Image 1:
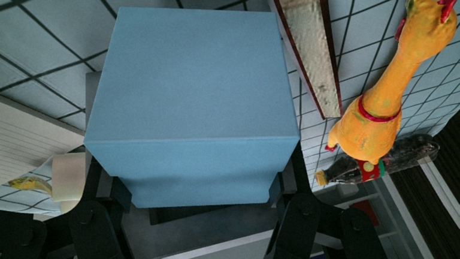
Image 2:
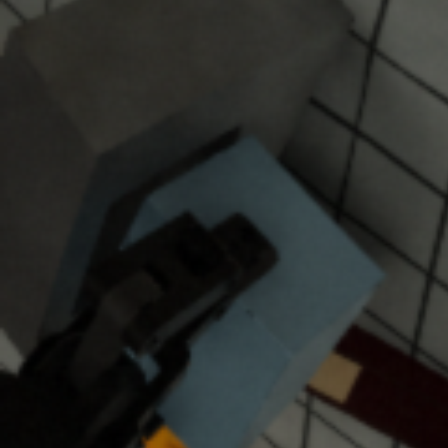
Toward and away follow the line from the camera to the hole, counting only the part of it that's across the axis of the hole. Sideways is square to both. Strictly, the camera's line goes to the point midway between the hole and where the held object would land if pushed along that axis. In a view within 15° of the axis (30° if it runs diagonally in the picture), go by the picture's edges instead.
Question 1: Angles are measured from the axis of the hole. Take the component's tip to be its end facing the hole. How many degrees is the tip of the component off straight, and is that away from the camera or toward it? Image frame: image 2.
2.9°, toward the camera
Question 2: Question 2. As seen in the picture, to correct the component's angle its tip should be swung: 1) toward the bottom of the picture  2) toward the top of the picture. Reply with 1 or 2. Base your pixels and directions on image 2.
2
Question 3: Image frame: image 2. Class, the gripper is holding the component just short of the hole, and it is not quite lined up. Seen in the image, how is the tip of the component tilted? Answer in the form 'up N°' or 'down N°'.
down 3.1°
